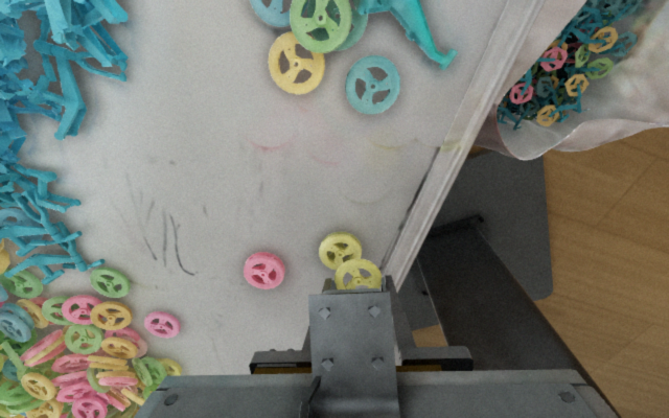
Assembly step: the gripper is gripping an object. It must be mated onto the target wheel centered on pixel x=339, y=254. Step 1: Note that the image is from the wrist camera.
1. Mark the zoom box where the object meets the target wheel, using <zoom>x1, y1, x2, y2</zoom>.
<zoom>290, 190, 430, 330</zoom>
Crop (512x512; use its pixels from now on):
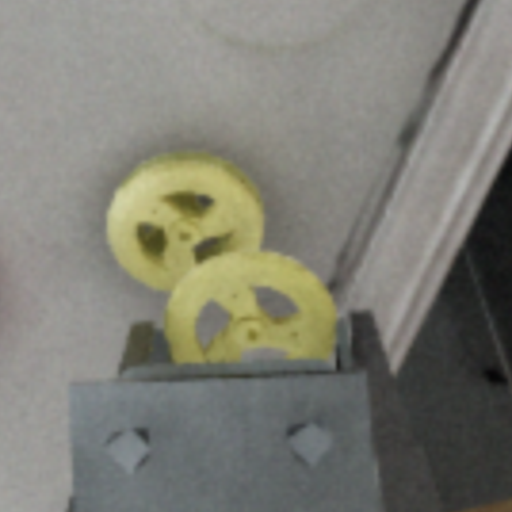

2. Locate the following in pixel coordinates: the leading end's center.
(249, 318)

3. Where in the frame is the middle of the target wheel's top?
(184, 236)

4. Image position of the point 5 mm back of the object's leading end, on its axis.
(250, 335)

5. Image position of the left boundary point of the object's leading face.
(165, 319)

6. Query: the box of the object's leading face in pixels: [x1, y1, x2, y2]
[166, 246, 333, 386]

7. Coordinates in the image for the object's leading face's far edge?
(250, 386)

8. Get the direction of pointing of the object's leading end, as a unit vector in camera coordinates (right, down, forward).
[0.03, -0.39, 0.92]

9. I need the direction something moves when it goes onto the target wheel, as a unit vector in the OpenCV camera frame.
[0.03, -0.47, 0.88]

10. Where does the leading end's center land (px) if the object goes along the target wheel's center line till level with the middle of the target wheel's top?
(244, 246)

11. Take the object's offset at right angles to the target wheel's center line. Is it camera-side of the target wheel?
No.

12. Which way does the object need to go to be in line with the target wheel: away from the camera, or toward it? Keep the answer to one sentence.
It needs to go toward the camera.

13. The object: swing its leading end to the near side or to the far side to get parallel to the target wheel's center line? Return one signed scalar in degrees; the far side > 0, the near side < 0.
-5

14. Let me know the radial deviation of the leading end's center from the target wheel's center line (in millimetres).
12.1 mm
